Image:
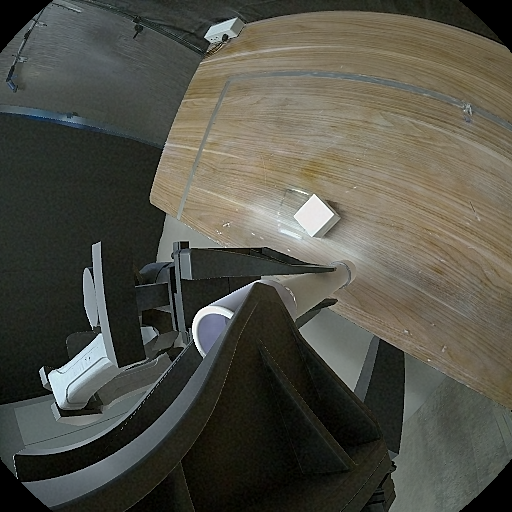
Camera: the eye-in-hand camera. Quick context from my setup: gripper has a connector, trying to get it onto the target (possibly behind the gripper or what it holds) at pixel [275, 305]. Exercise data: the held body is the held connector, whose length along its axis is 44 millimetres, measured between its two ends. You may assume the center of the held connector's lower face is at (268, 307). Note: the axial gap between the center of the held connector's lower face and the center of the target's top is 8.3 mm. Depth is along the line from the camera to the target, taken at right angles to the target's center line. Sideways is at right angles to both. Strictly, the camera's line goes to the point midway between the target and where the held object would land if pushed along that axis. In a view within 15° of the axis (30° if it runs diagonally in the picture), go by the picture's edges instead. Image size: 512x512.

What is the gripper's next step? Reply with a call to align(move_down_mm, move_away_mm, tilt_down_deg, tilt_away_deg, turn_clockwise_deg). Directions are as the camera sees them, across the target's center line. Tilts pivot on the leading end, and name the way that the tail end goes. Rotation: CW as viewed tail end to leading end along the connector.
align(0.3, 0.3, -9, 1, 0)

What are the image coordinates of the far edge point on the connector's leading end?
(247, 317)

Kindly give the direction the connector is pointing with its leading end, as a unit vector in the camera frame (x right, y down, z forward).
[0.48, -0.16, 0.86]

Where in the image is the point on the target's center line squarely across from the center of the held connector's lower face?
(268, 308)

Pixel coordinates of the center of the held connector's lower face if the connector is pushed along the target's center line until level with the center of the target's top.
(276, 304)

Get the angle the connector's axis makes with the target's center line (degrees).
9°
